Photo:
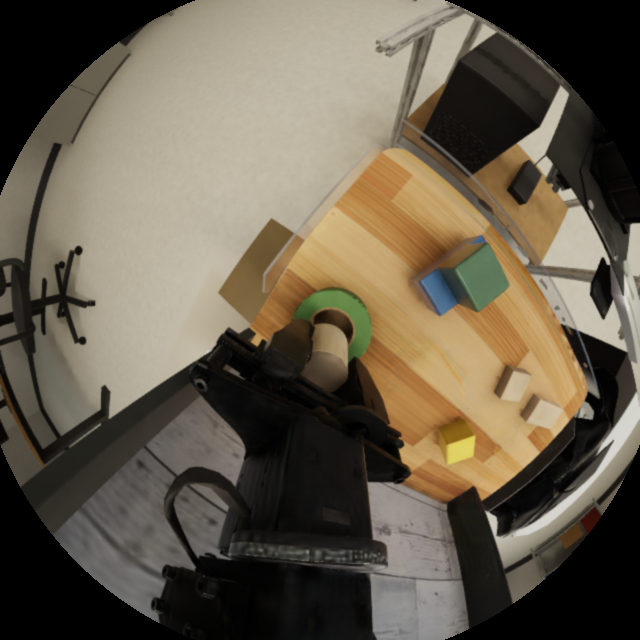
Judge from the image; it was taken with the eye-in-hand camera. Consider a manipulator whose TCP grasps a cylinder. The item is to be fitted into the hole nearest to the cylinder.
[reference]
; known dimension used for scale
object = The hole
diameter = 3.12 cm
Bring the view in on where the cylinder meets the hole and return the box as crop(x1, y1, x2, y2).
crop(280, 260, 400, 380)
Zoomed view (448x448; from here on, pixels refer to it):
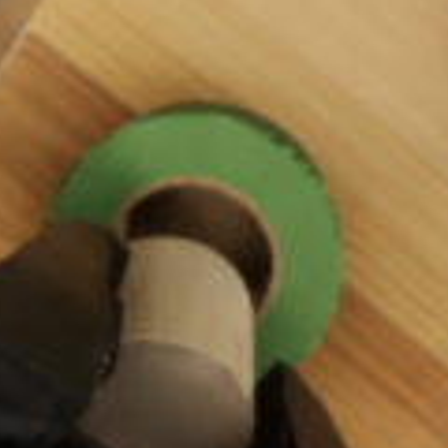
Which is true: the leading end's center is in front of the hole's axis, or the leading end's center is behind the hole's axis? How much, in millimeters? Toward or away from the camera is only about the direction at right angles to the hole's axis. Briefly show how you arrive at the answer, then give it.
Leading end at (165, 313), hole at (189, 265)
Gap along the axis ≈ 18.0 mm
Pushed straight in, it lands at (177, 282)
Its miss has a component of 20.2 px away from the viewer
Scale that way ≈ 5.05 px/mm
Offset = 20.2 / 5.05 = 4.0 mm
Final answer: 4.0 mm behind
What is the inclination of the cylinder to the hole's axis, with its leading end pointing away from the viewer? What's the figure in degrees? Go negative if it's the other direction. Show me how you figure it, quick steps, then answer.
Leading end at (165, 313)
30 mm back along its center line: (150, 423)
If it were straight, that would be at (137, 382)
The difference has a component of 36.1 px away from the viewer
At about 6.37 px/mm, that's 36.1 / 6.37 = 5.7 mm
Its back end leans asin(5.7 / 30) = 11° that way, so its leading end points toward the viewer
Final answer: -11
